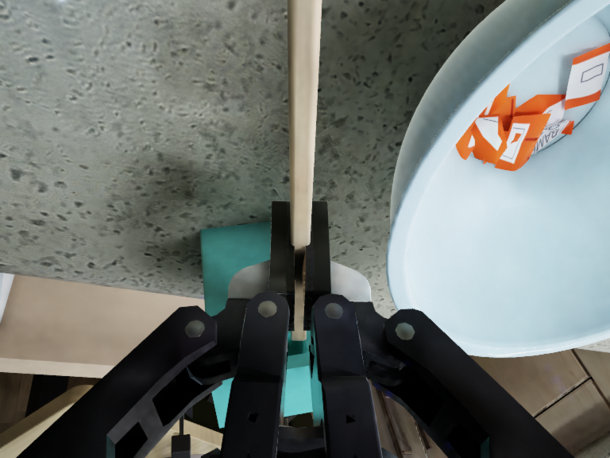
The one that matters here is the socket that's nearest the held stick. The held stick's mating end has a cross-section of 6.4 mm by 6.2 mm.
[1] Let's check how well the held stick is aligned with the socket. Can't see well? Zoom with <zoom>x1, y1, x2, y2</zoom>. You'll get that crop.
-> <zoom>240, 270, 350, 380</zoom>
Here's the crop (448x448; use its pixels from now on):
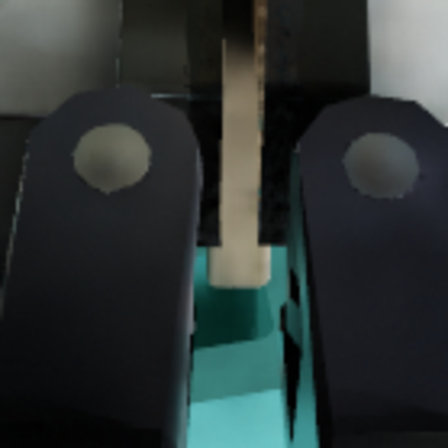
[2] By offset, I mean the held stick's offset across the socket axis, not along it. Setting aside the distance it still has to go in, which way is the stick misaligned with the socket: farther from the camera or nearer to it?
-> Farther
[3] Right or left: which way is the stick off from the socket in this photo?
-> It's off to the right.
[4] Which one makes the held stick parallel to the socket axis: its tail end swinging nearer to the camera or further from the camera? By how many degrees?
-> Further, 7°
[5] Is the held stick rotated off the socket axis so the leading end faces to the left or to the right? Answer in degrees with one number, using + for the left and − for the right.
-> 0
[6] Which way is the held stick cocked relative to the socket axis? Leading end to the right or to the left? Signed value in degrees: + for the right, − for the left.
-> 0
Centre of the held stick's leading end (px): [237, 260]
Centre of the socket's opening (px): [215, 299]
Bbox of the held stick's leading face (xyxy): [206, 231, 269, 290]
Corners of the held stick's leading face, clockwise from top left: [206, 231], [268, 231], [269, 289], [206, 290]
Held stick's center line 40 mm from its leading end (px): [242, 38]
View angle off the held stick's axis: 27°
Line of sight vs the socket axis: 33°
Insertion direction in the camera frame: [-0.03, 0.72, 0.70]
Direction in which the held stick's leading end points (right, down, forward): [-0.02, 0.63, 0.78]
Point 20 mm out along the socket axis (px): [217, 179]
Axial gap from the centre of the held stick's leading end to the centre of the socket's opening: 0.46 cm
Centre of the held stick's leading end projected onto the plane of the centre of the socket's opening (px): [237, 286]
